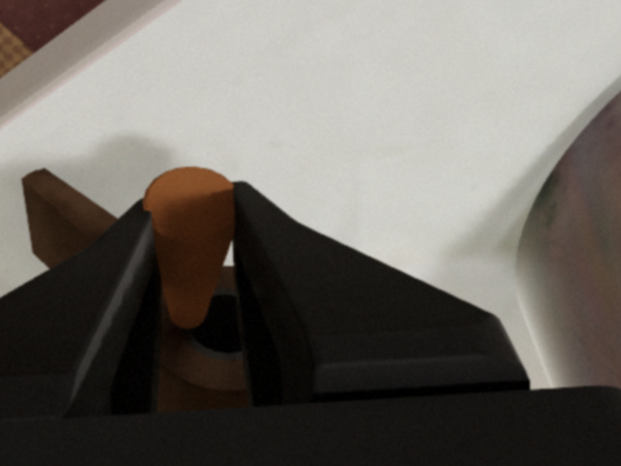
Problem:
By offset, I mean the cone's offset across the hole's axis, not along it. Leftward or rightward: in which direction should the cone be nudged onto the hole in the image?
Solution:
Rightward
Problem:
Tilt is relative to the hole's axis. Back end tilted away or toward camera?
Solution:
toward
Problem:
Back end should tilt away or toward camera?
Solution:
away
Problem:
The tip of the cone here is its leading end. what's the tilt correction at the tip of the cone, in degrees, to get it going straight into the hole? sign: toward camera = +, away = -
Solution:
+11°
